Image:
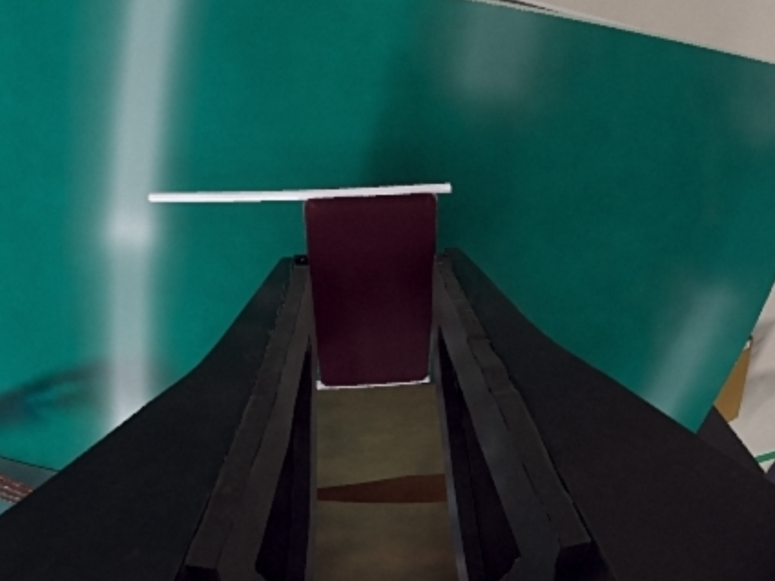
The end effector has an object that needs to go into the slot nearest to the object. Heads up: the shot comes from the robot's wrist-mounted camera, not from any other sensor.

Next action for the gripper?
Tilt the object's tail end 4 degrees right, pivoting on its leading end. Move the object 19.0 mm right and 5.1 mm closer to the camera. Then push it straight in.
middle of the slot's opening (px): (403, 489)
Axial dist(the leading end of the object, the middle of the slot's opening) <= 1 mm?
no
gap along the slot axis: 27.5 mm
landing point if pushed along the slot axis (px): (318, 468)
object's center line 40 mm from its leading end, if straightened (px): (315, 211)
